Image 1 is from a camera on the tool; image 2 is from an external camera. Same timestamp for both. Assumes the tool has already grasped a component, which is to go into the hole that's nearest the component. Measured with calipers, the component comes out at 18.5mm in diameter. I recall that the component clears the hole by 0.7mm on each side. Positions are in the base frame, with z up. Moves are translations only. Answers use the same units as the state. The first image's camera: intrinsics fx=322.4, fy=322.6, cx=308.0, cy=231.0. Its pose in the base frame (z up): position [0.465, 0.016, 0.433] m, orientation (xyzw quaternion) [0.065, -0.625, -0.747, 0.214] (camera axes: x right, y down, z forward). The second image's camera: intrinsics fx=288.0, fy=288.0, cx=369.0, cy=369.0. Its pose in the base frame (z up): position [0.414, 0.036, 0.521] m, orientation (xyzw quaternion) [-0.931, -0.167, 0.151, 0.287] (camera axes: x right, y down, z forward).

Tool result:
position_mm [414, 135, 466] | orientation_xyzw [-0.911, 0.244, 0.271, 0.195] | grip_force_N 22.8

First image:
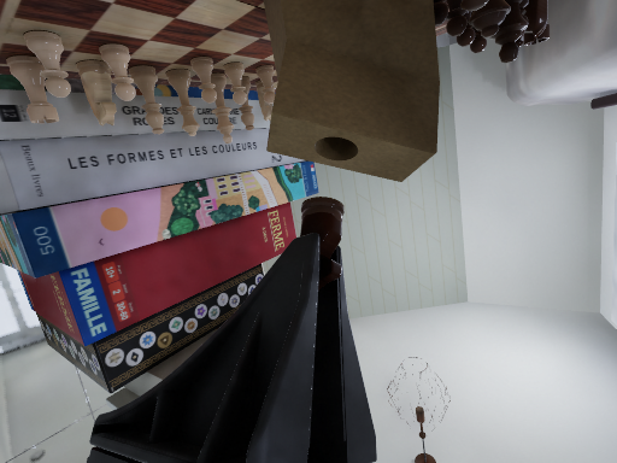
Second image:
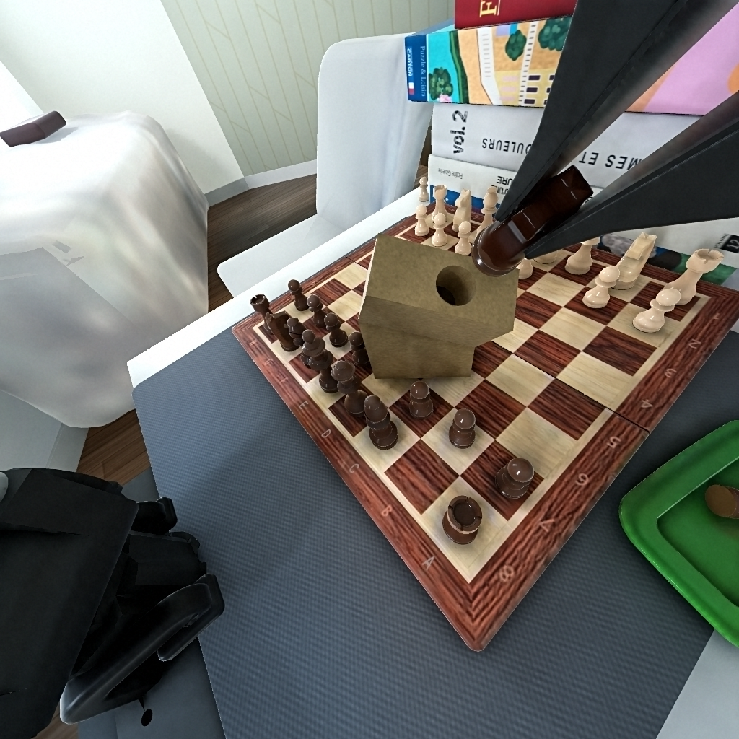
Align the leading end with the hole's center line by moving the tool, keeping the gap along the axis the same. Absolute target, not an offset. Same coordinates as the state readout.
[412, 134, 467]
